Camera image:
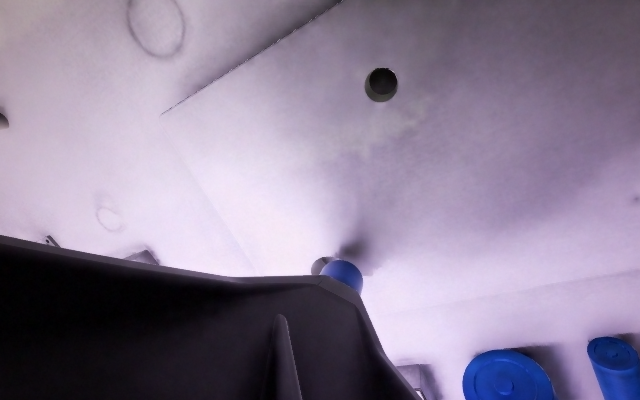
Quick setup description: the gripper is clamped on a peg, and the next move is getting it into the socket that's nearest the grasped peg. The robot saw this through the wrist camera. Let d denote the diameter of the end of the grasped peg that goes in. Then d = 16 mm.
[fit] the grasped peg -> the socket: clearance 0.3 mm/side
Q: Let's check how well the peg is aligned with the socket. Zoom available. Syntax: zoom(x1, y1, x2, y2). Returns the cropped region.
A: zoom(310, 230, 420, 340)
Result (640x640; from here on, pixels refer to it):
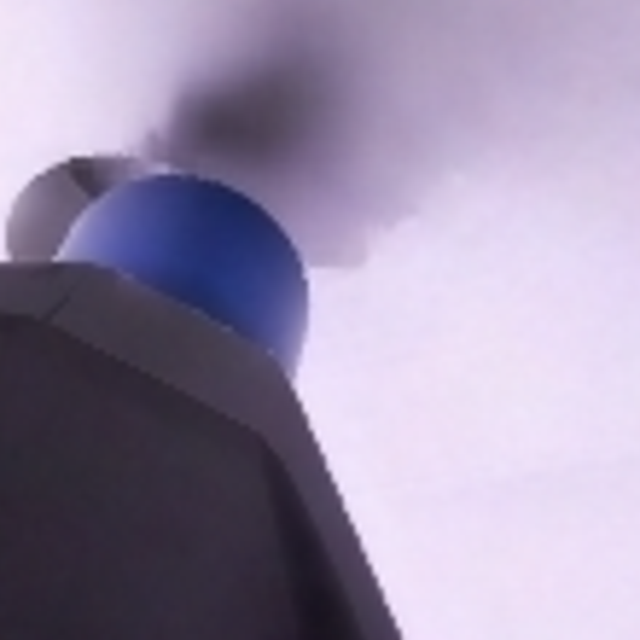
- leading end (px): (183, 292)
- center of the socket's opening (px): (126, 257)
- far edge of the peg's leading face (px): (151, 402)
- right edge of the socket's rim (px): (246, 293)
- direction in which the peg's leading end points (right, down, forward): [0.24, -0.18, 0.95]
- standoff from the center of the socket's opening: 8 mm
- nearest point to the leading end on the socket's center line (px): (103, 334)
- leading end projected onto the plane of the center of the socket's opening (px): (202, 215)
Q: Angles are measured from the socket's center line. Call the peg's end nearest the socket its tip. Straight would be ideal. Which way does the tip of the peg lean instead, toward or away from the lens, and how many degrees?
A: Away from the lens, 15.6°
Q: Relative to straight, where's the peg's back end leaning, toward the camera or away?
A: It's leaning toward the camera.
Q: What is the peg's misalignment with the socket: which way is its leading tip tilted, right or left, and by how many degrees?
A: Right, 4.0 degrees
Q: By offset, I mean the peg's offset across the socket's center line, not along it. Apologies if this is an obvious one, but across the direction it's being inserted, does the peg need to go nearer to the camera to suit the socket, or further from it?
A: further
